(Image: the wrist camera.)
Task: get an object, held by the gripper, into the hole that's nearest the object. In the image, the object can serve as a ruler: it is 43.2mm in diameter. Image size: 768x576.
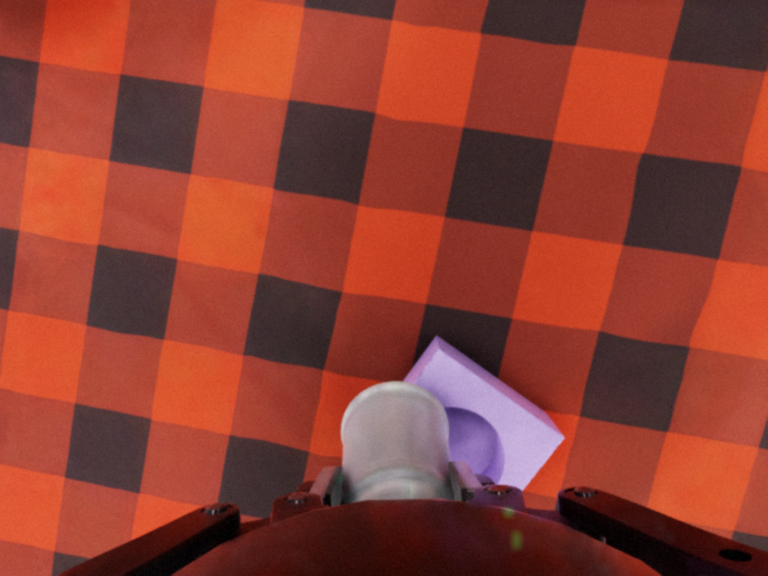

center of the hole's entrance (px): (451, 458)
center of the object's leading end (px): (394, 427)
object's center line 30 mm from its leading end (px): (397, 478)
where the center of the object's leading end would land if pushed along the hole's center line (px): (395, 422)
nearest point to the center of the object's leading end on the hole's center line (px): (452, 465)
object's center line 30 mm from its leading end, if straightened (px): (389, 461)
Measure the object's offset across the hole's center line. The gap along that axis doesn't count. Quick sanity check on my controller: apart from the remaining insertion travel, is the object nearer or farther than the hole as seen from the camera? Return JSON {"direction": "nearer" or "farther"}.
{"direction": "nearer"}
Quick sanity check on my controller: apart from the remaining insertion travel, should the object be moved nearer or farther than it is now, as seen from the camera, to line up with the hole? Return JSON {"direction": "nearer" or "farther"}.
{"direction": "farther"}
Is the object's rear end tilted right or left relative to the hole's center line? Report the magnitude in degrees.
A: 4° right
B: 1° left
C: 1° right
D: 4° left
A
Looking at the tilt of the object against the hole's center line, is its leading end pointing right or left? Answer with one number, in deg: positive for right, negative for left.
-4
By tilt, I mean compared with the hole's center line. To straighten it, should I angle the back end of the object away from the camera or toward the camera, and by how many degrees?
Toward the camera, 13 degrees
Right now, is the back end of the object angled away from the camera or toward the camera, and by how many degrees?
Away from the camera, 13 degrees
